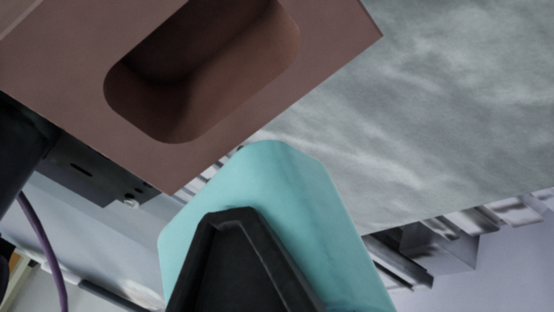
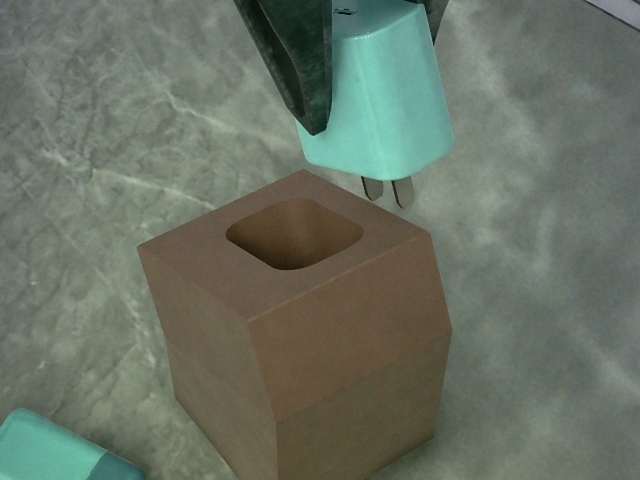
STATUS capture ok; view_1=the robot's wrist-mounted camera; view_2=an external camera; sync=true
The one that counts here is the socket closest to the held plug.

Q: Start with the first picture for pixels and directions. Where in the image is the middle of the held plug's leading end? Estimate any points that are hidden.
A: [229, 165]
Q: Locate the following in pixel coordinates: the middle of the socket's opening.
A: [204, 67]
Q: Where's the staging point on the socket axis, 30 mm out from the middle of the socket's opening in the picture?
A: [232, 155]
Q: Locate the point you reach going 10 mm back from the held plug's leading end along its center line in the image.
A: [237, 192]
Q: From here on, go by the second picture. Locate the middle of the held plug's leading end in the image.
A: [392, 202]
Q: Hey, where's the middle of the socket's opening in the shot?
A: [293, 232]
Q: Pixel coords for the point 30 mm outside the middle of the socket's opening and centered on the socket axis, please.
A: [267, 137]
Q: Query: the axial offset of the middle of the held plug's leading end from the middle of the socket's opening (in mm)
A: 2.5 mm
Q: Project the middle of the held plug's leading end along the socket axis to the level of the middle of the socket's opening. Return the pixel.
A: [393, 210]
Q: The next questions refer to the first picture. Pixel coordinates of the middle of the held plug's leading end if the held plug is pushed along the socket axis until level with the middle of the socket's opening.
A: [227, 158]
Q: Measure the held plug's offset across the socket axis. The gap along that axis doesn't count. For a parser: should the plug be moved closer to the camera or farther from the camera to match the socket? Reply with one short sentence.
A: It should be moved closer to the camera.
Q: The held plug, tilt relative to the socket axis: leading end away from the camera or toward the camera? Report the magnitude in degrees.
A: 0°
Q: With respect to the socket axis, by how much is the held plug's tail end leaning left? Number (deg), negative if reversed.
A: 0
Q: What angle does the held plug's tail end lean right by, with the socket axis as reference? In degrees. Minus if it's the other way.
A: 0
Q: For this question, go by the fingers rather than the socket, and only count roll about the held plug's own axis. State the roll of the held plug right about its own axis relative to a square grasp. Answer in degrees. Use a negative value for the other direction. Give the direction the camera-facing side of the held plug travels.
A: -11
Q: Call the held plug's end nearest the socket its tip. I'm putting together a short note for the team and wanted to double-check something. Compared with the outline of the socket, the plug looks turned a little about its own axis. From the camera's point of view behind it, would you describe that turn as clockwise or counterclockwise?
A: Counterclockwise
